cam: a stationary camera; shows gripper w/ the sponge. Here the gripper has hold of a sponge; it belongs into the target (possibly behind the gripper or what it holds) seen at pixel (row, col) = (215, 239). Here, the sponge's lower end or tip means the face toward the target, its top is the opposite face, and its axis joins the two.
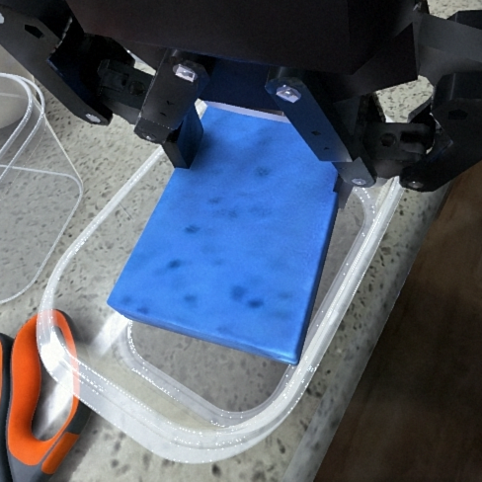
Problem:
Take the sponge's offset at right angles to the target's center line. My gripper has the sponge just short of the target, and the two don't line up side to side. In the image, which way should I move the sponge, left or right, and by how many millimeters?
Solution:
Left, 5 mm
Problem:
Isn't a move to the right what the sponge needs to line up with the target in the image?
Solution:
No
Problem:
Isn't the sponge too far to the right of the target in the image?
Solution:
Yes
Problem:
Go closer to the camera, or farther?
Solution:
Farther.
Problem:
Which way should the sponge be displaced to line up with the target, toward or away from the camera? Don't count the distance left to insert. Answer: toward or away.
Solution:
away
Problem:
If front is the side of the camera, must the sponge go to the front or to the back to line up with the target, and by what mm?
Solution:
To the back, 13 mm.
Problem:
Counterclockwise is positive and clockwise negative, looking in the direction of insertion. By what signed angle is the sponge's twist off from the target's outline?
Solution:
+14°
